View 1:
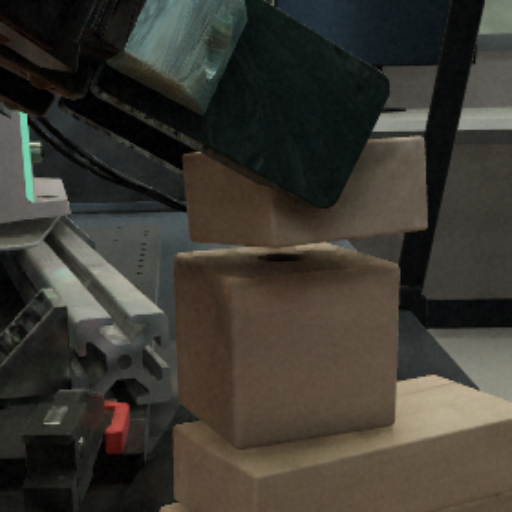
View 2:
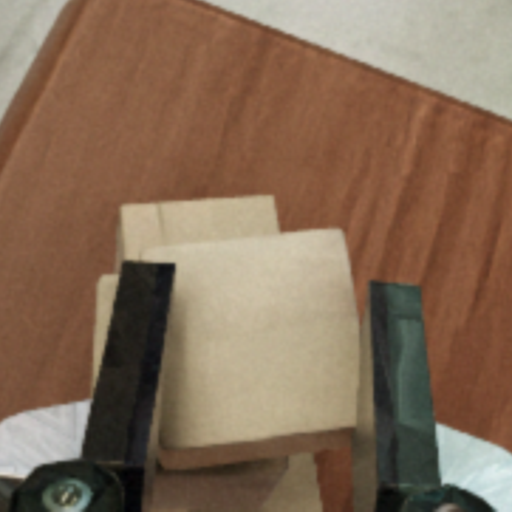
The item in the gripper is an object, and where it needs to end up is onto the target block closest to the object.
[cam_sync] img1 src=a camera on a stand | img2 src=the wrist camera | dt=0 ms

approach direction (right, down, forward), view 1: [0.02, 0.95, 0.31]
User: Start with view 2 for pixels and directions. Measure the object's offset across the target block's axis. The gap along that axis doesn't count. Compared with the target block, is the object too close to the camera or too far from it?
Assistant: Too far
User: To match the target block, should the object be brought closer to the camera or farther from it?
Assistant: Closer
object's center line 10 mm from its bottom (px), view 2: (253, 341)
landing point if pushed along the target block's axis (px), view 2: (245, 370)
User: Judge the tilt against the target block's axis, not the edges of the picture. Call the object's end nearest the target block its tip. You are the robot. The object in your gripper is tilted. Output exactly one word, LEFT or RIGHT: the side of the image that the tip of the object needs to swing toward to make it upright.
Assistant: LEFT
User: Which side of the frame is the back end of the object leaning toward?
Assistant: Left
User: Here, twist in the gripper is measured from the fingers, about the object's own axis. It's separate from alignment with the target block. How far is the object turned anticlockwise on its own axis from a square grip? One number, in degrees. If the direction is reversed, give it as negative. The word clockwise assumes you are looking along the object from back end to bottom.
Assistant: 12.0
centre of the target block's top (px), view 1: (282, 257)
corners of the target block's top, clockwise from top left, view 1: (170, 251), (321, 238), (404, 263), (232, 279)
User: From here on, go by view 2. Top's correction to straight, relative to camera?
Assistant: 3.1° away from the camera.
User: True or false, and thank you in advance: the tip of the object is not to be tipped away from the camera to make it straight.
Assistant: True
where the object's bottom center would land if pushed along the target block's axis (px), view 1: (303, 264)
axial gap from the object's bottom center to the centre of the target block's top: 5 mm
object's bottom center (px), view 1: (303, 236)
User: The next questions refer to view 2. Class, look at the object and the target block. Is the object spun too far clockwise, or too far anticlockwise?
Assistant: anticlockwise
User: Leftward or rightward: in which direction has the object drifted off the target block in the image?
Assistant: Rightward
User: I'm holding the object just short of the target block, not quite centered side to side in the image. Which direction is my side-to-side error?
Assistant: Rightward.
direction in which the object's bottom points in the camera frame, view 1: [0.07, 0.97, 0.23]
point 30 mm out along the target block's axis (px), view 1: (282, 75)
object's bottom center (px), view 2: (250, 361)
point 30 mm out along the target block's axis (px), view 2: (214, 303)
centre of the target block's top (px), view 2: (192, 370)
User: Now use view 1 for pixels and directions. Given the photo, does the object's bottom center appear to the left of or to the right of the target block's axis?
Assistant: right
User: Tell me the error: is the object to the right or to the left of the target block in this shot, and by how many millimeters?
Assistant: To the right, 4 millimeters
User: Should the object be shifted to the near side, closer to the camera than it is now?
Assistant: No
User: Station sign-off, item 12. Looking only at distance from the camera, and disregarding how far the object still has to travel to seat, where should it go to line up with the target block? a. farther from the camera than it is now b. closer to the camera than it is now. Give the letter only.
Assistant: a
